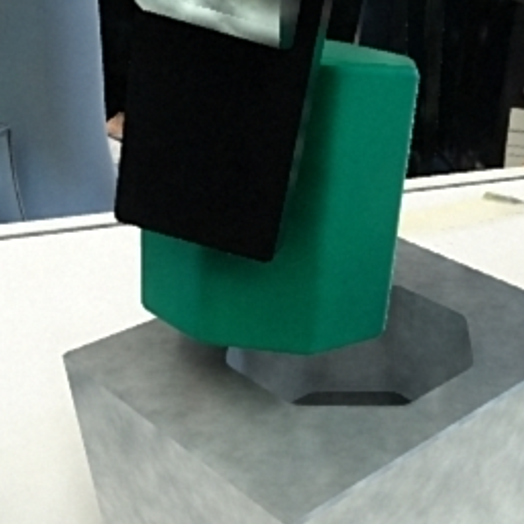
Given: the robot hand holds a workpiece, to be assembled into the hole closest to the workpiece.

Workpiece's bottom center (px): [267, 307]
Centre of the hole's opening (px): [350, 338]
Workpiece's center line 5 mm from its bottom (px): [269, 278]
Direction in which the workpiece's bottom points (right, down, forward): [-0.13, 0.88, 0.47]
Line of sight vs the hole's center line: 60 degrees
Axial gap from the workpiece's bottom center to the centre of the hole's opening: 0.53 cm
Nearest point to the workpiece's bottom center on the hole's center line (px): [350, 310]
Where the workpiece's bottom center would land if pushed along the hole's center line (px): [269, 335]

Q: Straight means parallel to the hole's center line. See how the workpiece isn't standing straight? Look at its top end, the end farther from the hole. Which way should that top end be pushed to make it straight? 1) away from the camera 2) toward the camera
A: 2

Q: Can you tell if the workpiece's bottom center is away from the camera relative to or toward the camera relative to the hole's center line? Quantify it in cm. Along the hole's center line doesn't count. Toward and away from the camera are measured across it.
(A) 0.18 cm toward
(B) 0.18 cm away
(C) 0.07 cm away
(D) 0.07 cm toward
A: B

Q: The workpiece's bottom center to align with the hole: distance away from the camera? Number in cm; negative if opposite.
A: -0.18

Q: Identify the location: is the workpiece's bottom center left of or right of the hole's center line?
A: Left

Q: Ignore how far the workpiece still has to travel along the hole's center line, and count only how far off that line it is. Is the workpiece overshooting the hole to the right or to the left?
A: left

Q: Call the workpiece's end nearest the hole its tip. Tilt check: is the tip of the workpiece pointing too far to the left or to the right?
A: left
